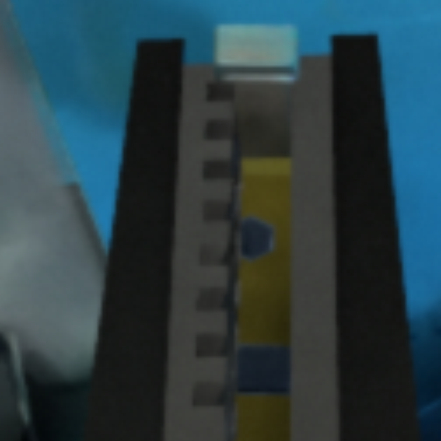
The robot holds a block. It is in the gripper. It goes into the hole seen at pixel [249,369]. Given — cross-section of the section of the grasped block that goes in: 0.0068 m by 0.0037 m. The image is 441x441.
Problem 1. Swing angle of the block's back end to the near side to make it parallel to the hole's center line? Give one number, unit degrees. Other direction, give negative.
0
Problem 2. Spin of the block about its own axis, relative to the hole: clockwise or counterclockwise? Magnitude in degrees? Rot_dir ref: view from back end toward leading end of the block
0°
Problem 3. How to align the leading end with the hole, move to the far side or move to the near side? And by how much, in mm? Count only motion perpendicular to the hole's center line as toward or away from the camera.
Near side, 8.4 mm
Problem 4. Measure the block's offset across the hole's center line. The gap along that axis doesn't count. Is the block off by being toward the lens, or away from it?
Away from the lens, 8.4 mm.
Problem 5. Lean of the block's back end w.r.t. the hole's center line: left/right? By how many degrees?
Left, 1°
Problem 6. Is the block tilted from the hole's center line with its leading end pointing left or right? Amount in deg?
Right, 1°
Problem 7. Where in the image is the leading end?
[262, 142]
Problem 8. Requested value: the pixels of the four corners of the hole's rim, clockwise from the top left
[206, 346], [292, 348], [293, 393], [205, 391]
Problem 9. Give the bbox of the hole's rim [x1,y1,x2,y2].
[205, 346, 293, 393]
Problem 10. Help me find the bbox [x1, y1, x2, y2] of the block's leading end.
[221, 123, 303, 162]
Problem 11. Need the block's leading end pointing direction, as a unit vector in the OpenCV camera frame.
[0.00, 0.57, 0.82]
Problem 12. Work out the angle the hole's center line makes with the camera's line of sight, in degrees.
29°
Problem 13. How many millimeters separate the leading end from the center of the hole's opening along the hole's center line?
21.9 mm
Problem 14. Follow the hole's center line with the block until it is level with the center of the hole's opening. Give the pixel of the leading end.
[254, 285]
